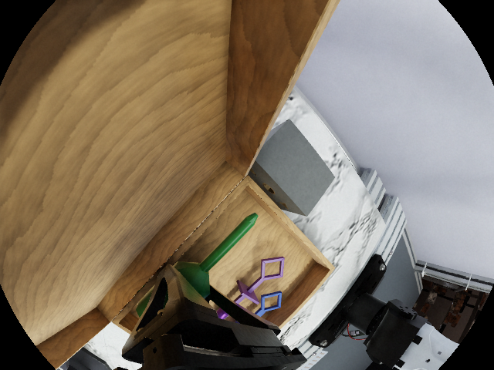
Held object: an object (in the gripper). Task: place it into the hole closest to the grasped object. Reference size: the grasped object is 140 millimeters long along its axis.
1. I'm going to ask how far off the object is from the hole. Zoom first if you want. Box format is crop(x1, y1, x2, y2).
crop(210, 150, 310, 250)
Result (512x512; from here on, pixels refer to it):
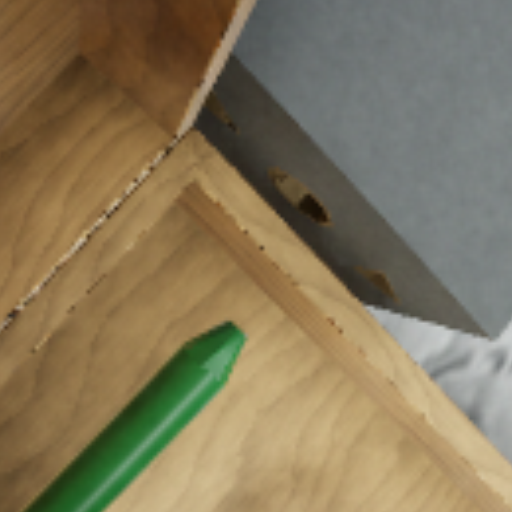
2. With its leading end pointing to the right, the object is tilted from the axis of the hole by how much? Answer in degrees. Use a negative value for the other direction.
+2
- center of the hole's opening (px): (300, 197)
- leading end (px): (238, 327)
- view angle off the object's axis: 88 degrees
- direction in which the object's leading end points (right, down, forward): [0.69, -0.72, 0.11]
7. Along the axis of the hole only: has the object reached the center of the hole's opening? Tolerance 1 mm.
no
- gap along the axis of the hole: 22.5 mm
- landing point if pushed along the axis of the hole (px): (331, 219)
